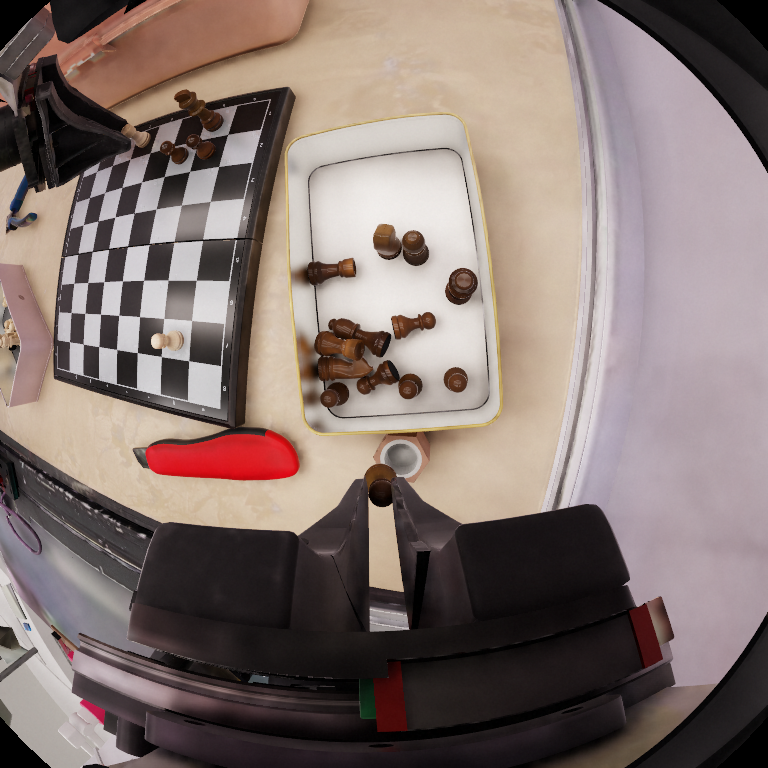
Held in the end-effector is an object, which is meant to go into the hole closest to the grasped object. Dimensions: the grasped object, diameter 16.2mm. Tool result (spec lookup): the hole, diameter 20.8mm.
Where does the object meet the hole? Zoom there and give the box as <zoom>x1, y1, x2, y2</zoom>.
<zoom>340, 400, 480, 540</zoom>
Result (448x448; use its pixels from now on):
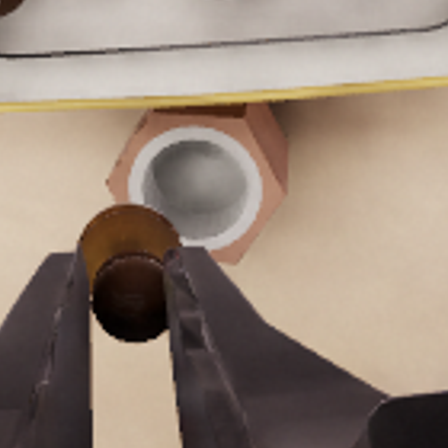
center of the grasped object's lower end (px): (128, 249)
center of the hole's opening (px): (194, 190)
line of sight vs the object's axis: 17 deg
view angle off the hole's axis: 20 deg
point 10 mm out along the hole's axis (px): (189, 208)
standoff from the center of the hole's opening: 46.7 mm
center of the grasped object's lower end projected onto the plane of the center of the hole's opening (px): (165, 157)

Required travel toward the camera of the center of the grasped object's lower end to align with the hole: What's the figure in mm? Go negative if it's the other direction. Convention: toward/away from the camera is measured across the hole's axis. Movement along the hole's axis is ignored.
-4.5

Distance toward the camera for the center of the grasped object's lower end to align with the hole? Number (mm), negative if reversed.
-4.5

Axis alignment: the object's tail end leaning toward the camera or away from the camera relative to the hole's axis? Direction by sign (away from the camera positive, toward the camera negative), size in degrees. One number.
-9

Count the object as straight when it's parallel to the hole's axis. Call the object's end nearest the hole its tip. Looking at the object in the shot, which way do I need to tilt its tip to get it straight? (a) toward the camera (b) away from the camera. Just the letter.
a

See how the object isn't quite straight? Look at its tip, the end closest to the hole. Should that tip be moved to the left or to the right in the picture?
Right

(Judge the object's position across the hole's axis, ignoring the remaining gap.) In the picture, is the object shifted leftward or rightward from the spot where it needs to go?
It's shifted leftward.
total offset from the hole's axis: 8.6 mm
